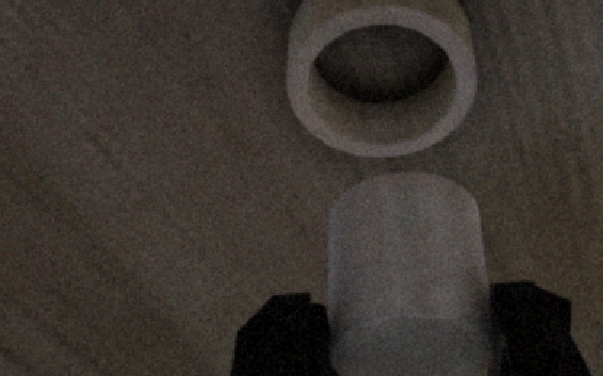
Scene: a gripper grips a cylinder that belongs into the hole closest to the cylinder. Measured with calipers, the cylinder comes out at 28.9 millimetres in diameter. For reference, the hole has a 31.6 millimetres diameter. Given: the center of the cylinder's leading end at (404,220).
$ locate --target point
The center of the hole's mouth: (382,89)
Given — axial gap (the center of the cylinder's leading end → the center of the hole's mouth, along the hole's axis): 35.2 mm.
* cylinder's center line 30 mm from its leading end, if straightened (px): (412,350)
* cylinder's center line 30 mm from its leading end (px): (412,357)
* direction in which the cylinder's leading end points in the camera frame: [-0.04, -0.84, 0.54]
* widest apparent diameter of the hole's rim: 148 px
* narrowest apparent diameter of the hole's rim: 118 px
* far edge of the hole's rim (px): (385,144)
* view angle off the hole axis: 39°
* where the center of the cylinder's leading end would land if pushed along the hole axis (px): (396,100)
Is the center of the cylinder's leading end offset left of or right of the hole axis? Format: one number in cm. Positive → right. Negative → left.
0.29
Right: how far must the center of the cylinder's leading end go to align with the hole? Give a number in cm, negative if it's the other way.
-0.29
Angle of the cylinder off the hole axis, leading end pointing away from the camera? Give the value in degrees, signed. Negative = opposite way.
-5
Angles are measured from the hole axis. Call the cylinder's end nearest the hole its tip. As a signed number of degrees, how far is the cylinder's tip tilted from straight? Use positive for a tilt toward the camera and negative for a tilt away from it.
+5°
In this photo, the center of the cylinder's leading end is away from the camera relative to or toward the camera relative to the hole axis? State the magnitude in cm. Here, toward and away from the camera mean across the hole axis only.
away, 0.32 cm
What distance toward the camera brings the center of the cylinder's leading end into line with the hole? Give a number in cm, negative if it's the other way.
0.32
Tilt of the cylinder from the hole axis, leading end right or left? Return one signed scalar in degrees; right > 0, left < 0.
0
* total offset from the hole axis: 0.44 cm
